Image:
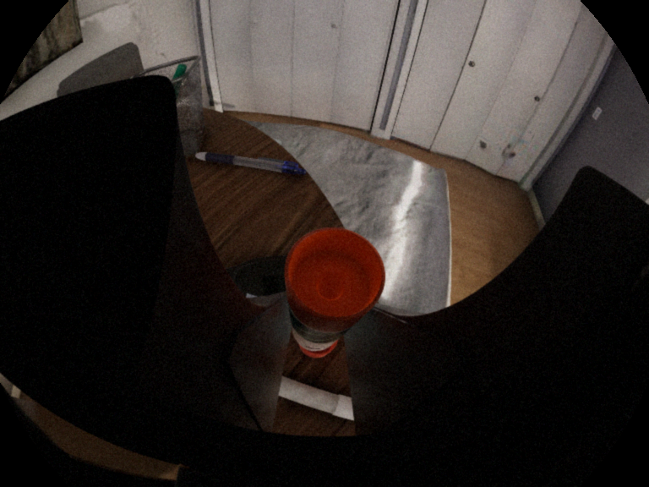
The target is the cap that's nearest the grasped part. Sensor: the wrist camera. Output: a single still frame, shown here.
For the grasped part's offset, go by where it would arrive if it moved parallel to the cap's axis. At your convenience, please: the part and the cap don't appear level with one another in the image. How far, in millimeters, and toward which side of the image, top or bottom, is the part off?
Toward the top, 1.0 mm
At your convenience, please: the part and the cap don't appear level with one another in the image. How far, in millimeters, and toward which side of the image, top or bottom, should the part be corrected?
Toward the bottom, 1.0 mm
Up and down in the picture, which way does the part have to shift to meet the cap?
Down
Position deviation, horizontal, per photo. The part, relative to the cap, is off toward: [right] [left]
Left
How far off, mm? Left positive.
2.7 mm
